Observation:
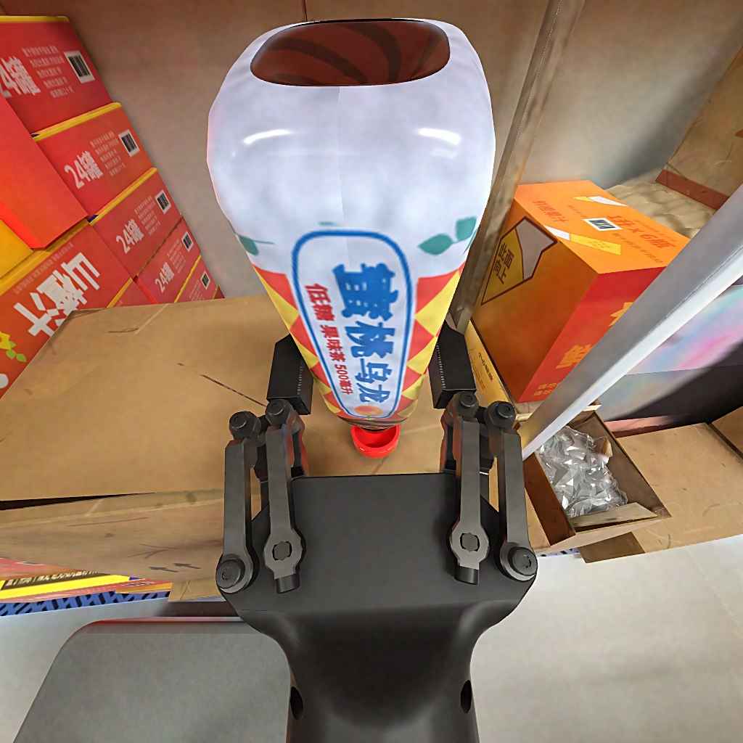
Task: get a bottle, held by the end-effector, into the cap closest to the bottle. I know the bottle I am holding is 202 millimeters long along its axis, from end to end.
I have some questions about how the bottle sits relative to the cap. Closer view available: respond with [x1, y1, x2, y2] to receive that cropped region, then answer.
[260, 260, 500, 500]
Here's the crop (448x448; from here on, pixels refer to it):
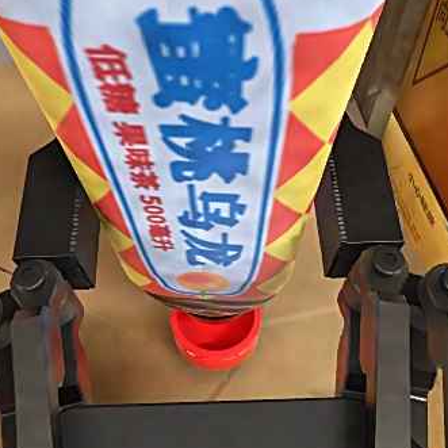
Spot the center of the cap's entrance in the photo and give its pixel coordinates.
(215, 313)
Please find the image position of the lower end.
(215, 286)
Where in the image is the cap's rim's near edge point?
(217, 351)
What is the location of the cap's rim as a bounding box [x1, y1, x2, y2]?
[176, 280, 255, 350]
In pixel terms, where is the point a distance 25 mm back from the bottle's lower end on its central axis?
(213, 264)
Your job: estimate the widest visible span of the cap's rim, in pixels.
79
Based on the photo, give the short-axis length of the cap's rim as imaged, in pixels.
70
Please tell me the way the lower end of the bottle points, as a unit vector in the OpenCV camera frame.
[0.03, 0.47, 0.88]
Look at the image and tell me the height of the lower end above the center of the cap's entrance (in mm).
8.5
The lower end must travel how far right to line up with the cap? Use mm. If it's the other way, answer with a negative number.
-0.3
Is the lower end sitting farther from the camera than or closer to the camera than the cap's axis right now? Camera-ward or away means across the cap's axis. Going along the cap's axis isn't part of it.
Farther
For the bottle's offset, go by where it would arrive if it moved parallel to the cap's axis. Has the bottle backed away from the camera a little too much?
Yes
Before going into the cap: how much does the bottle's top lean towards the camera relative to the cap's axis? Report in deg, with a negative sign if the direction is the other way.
10
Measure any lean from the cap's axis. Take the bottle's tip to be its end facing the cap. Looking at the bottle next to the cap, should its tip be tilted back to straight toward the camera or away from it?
Its tip should be tilted back toward the camera.
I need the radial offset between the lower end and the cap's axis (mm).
8.7
